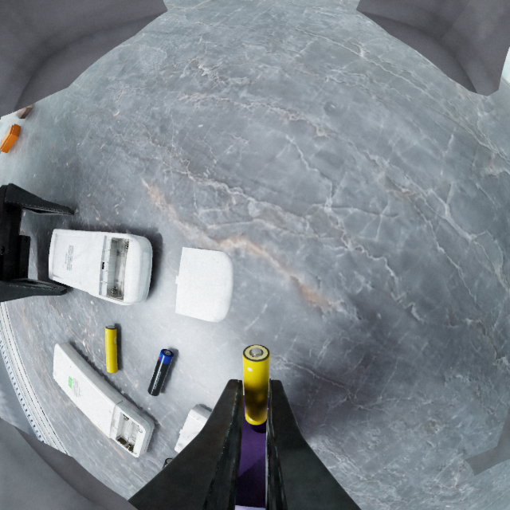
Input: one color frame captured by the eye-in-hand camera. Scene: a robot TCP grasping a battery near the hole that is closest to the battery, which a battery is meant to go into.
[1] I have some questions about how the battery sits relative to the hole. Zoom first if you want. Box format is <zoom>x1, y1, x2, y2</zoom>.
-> <zoom>200, 360, 300, 460</zoom>
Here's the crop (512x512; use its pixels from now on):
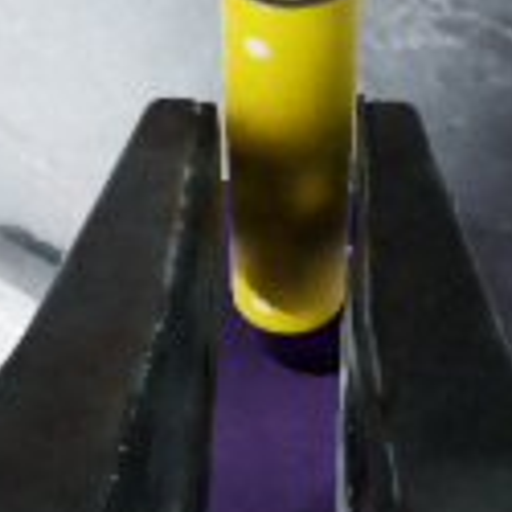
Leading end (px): [288, 297]
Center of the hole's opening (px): [325, 307]
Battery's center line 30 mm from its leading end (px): [289, 80]
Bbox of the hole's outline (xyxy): [244, 242, 405, 375]
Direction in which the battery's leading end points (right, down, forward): [0.00, 0.95, 0.31]
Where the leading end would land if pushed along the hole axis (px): [289, 311]

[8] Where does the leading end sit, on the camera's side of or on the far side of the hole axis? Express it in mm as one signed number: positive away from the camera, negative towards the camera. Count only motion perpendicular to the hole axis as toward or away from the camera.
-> 0

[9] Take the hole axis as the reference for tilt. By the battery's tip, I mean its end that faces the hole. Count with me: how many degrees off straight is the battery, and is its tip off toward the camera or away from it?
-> 6 degrees, toward the camera.

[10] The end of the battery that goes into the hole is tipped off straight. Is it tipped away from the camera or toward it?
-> toward

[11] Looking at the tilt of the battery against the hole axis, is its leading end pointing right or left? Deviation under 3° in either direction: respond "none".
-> none
